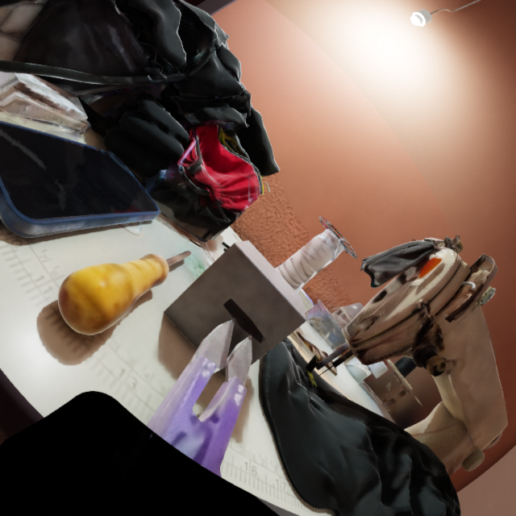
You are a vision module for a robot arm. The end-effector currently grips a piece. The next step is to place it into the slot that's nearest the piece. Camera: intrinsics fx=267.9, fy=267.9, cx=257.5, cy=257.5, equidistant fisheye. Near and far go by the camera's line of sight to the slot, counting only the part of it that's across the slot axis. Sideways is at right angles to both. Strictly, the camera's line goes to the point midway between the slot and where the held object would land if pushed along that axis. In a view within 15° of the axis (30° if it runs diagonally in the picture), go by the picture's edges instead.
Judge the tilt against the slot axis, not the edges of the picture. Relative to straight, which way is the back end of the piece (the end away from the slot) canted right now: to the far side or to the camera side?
Far side
